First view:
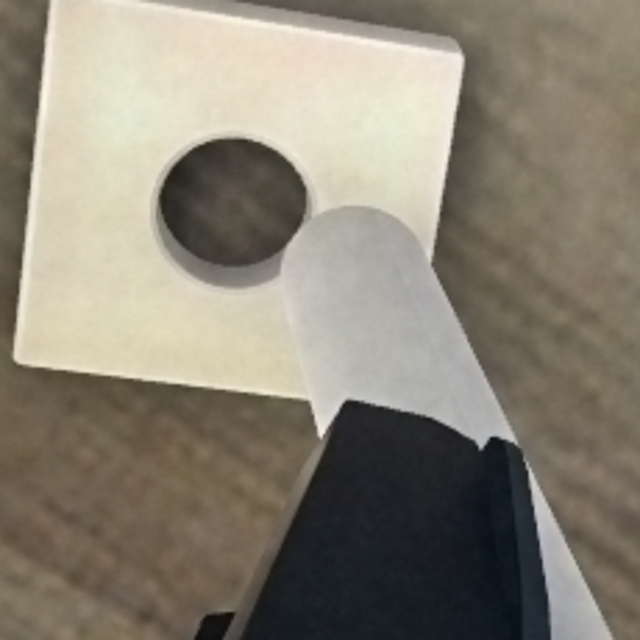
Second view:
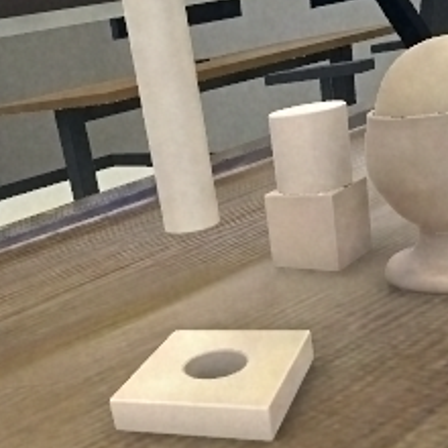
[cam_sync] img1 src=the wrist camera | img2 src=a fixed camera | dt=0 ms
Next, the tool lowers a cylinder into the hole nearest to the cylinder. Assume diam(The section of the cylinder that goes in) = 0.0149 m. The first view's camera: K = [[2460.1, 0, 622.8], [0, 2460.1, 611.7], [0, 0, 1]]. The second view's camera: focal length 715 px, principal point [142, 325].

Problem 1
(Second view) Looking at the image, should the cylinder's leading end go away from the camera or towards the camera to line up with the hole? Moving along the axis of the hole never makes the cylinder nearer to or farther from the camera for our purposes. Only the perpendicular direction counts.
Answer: Towards
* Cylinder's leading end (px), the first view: [354, 277]
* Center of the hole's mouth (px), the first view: [234, 214]
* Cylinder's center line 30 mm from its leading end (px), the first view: [382, 368]
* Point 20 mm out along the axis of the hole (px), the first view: [239, 263]
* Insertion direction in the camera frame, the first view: [-0.17, -0.40, 0.90]
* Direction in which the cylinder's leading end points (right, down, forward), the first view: [-0.18, -0.39, 0.90]
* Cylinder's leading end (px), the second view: [192, 225]
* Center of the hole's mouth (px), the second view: [215, 363]
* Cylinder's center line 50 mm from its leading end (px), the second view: [157, 28]
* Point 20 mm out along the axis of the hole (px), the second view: [203, 294]
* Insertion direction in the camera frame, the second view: [0.19, 0.92, 0.35]
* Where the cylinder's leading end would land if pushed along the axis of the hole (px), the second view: [212, 347]
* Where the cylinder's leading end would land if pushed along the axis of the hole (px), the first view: [333, 188]

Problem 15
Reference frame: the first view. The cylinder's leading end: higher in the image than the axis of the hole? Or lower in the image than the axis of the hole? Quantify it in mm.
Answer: Higher, 2.5 mm

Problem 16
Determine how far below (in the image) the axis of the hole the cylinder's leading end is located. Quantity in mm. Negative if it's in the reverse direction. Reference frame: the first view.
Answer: -2.5
